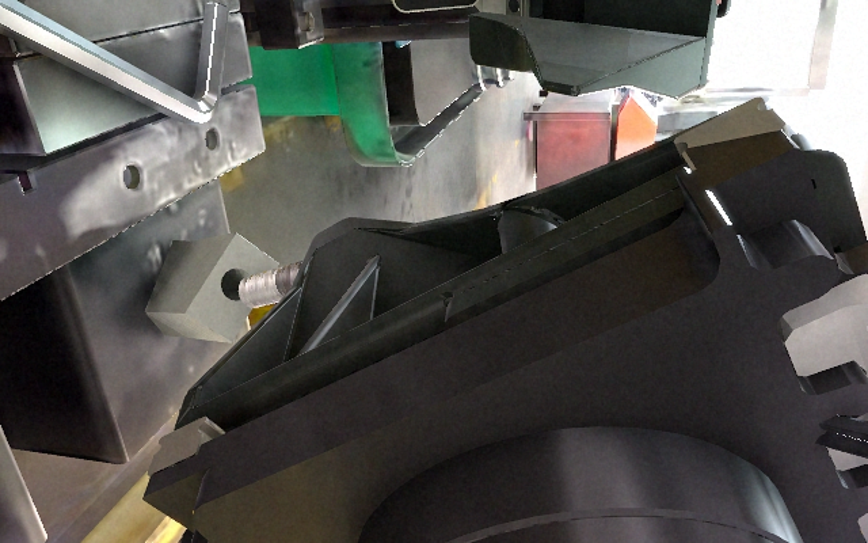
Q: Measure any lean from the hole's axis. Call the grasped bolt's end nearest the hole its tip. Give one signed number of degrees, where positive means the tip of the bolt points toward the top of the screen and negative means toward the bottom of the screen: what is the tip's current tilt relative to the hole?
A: -8

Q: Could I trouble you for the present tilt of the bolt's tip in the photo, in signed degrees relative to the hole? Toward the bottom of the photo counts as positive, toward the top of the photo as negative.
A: +8°

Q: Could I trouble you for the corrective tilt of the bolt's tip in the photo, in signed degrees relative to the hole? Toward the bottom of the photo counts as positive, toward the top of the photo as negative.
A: -8°

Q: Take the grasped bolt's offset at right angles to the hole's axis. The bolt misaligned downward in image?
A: Yes

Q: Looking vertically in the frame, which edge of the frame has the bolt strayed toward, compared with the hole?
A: The bottom edge

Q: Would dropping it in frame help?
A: No

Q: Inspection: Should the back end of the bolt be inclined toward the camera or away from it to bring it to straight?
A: The back end should be inclined 15° toward the camera.

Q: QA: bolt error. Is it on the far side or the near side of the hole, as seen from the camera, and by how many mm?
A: Near side, 5 mm
